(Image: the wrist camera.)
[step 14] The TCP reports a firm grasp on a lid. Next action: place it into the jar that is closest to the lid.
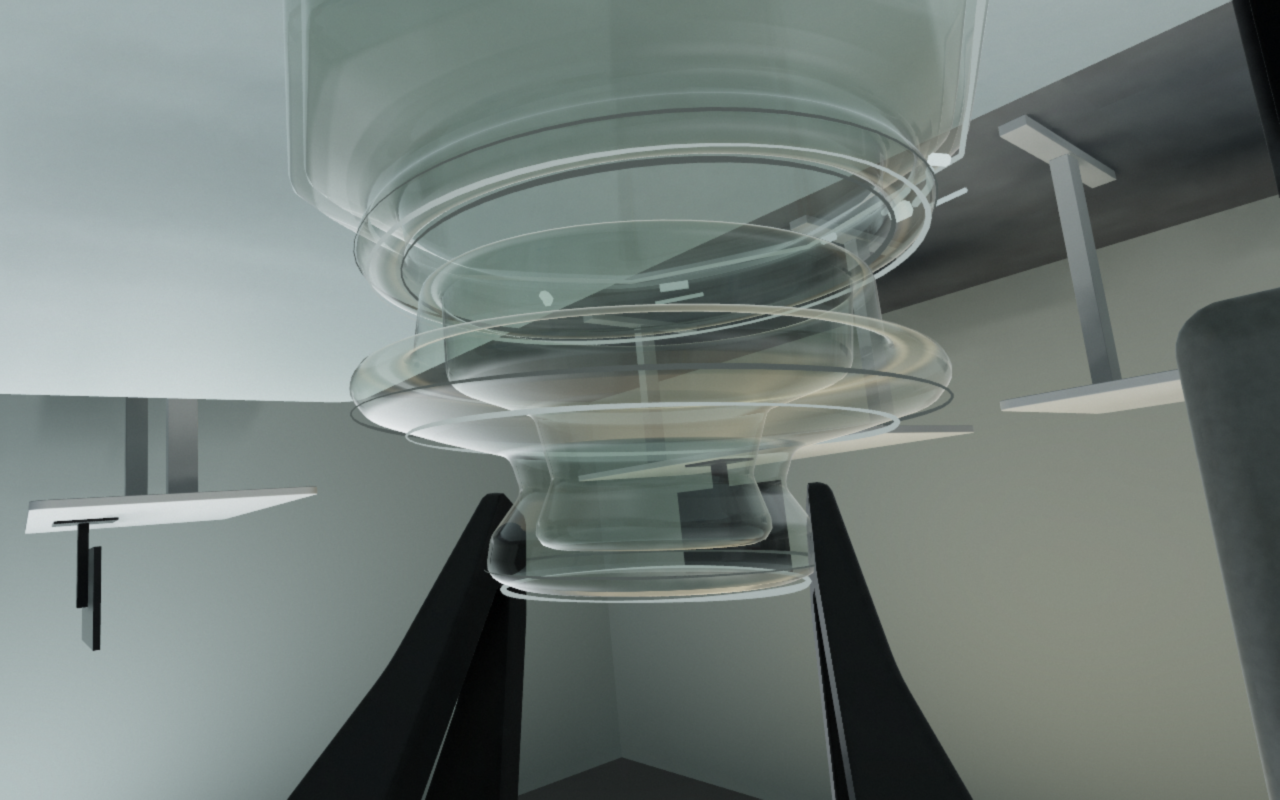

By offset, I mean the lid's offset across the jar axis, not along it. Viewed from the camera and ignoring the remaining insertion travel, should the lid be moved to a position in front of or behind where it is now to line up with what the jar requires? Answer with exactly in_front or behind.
in_front
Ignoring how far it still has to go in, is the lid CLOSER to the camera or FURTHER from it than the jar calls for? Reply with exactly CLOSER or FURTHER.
FURTHER
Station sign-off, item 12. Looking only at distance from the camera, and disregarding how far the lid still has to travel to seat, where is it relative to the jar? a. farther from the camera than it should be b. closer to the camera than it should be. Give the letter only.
a
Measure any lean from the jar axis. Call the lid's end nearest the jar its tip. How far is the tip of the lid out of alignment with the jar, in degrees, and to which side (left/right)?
4 degrees, right
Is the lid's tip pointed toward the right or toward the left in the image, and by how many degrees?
Toward the right, 4°
